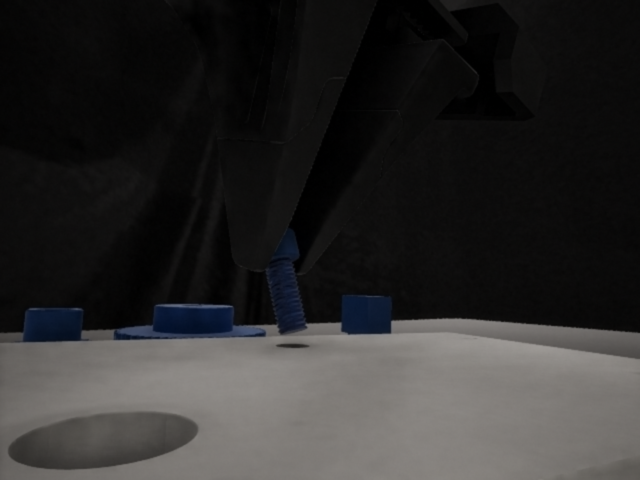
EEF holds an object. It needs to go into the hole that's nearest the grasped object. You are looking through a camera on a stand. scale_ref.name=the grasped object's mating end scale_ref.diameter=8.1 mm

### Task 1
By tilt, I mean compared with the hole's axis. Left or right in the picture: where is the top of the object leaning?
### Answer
Left
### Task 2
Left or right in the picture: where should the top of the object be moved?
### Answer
Right
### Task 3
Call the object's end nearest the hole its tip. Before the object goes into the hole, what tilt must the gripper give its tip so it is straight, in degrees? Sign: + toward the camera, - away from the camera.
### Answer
-11°
